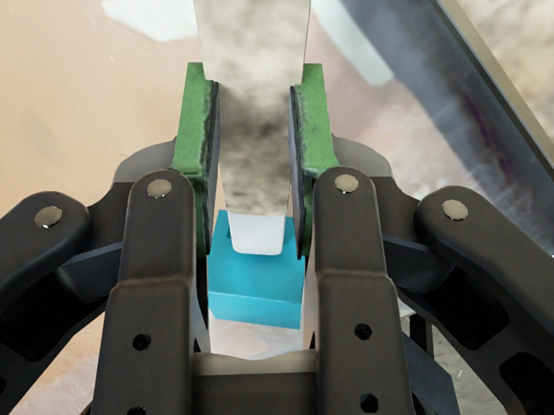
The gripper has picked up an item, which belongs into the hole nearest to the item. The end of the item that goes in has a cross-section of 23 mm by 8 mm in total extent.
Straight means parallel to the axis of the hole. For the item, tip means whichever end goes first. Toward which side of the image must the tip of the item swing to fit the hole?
Right

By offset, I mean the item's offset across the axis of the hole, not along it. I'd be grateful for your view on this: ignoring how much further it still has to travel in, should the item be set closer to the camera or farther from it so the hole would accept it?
farther

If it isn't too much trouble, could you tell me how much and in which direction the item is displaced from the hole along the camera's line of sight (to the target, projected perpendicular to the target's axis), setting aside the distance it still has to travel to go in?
10.5 mm toward the camera

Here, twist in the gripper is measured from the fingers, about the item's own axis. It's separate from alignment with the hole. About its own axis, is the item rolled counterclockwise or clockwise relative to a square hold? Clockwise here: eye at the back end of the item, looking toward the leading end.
clockwise

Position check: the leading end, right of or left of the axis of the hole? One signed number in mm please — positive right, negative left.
2.1

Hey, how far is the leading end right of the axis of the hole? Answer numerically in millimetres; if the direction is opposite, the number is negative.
2.1

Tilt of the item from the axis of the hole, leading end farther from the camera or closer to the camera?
farther

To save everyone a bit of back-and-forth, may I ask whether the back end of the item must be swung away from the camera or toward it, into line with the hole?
Away

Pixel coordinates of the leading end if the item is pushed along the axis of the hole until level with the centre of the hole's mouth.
(258, 250)

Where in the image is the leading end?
(258, 246)

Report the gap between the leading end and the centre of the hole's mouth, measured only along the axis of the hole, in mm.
4.3

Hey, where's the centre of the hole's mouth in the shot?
(251, 232)

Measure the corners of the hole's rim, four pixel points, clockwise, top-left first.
(229, 222), (275, 227), (273, 243), (226, 238)

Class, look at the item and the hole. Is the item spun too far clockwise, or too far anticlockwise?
anticlockwise

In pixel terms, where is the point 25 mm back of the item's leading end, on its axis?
(257, 223)
